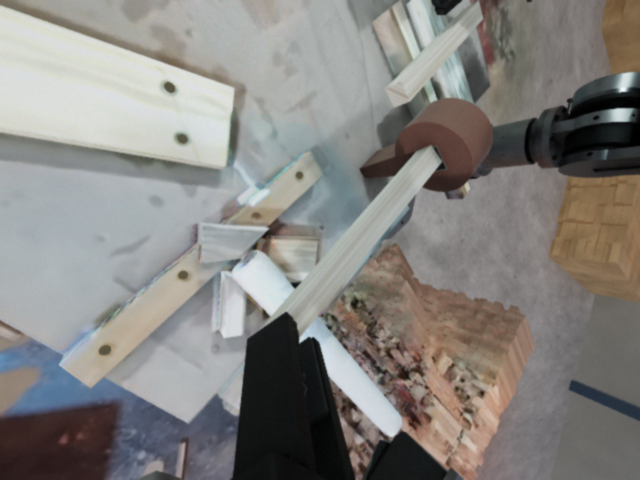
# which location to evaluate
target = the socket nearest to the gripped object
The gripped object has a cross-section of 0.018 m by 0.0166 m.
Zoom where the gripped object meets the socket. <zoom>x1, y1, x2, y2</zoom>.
<zoom>360, 110, 460, 210</zoom>
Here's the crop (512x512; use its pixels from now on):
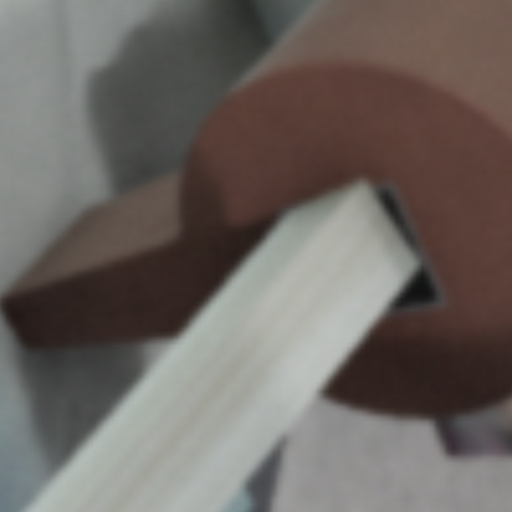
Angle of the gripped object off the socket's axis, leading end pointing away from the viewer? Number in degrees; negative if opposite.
0
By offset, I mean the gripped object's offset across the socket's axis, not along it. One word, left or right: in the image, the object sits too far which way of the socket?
left
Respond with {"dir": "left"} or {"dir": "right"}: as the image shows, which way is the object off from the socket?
{"dir": "left"}
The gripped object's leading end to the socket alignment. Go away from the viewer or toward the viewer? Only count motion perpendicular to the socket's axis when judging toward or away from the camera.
Away
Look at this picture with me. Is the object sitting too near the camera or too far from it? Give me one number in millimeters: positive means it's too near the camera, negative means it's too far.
+3 mm
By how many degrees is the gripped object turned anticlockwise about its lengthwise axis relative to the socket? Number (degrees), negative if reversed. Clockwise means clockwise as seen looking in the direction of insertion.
10
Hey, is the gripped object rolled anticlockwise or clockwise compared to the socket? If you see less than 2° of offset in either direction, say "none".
Anticlockwise
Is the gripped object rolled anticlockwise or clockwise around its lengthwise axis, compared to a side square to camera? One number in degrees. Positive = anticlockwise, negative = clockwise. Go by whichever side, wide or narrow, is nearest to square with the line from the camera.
-23
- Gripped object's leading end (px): [353, 238]
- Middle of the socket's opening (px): [360, 257]
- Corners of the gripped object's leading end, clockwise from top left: [287, 212], [364, 176], [422, 264], [344, 294]
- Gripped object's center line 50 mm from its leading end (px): [193, 426]
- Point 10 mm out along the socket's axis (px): [330, 292]
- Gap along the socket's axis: 0 mm
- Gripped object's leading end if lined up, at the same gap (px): [360, 257]
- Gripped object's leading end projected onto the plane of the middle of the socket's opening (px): [354, 237]
